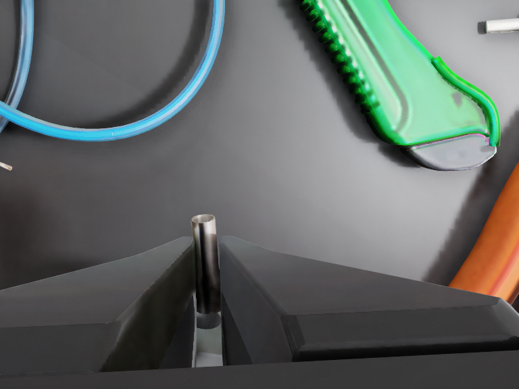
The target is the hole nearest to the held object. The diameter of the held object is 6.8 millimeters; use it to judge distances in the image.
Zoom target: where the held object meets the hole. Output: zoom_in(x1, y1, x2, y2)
zoom_in(110, 129, 370, 389)
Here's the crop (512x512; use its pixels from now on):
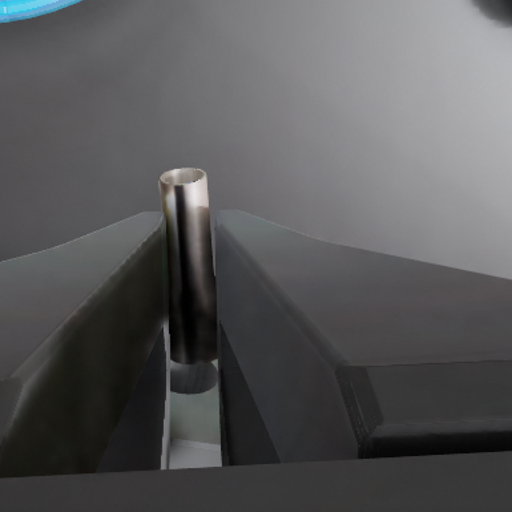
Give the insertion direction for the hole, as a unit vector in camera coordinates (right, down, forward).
[-0.22, 0.91, 0.34]
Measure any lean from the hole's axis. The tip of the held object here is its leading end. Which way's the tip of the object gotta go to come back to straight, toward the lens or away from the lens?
Away
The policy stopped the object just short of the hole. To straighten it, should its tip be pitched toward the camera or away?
Its tip should be pitched away from the camera.
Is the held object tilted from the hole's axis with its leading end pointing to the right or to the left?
Right
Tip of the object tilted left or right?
Right
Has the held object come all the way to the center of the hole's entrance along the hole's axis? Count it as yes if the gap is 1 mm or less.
No
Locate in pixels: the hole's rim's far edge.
[186, 350]
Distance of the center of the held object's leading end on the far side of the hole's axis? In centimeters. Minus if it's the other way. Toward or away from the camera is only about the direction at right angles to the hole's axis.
-0.64
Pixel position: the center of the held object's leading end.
[196, 348]
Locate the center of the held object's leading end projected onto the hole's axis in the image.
[194, 317]
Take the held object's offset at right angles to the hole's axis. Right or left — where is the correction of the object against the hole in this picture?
Left
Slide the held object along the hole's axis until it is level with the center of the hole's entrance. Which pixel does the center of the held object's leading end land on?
[184, 404]
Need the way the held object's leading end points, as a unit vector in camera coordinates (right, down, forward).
[0.04, 0.95, 0.32]
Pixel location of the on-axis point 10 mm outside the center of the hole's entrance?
[198, 300]
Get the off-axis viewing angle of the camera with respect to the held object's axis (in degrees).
59.9
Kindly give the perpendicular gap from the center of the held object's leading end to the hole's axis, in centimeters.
0.64
